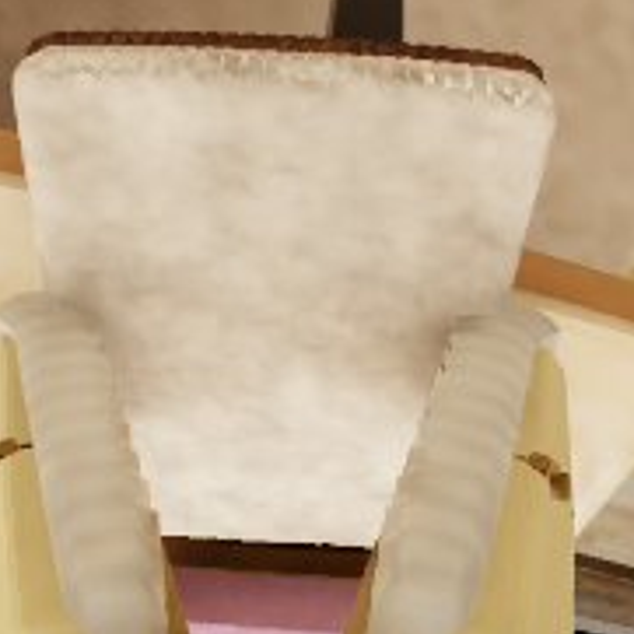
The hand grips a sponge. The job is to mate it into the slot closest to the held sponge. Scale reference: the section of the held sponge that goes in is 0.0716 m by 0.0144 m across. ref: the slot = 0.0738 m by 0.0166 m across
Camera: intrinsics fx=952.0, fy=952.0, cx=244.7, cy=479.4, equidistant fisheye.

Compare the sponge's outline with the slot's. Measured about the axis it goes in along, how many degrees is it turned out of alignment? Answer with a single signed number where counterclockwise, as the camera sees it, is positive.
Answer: +5.9 degrees

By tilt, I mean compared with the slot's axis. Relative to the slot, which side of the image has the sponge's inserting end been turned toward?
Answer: Left
